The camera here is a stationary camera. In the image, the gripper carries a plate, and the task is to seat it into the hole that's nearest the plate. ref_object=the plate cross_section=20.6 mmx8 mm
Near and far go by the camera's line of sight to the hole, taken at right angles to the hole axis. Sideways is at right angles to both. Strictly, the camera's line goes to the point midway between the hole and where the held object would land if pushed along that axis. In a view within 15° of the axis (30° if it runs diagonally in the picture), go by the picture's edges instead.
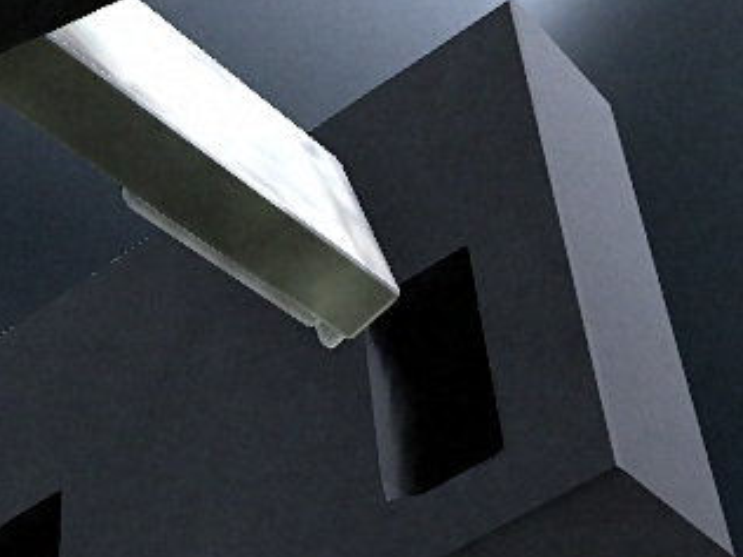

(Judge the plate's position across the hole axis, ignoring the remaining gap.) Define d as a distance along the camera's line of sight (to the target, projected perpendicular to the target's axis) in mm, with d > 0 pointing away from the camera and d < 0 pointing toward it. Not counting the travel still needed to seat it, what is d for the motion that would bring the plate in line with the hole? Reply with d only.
5.4
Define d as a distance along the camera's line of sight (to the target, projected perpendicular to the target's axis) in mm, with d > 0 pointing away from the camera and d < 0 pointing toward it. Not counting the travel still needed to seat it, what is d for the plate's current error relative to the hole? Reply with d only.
-5.4
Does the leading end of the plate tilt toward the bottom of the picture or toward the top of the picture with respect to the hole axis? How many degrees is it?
Up, 1°
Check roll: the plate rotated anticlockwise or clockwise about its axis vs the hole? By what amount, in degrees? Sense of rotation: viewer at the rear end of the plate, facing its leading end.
Anticlockwise, 13°
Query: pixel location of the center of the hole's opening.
(428, 373)
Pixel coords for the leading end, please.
(336, 254)
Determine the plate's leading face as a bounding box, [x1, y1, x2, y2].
[276, 158, 404, 360]
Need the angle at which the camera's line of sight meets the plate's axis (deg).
55°
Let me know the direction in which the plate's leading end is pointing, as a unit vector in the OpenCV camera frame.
[0.53, 0.41, 0.74]
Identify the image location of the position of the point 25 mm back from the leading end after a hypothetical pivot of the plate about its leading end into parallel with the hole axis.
(110, 78)
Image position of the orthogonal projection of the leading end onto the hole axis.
(282, 266)
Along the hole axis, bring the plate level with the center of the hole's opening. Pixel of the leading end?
(480, 366)
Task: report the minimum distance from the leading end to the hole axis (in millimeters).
6.5 mm
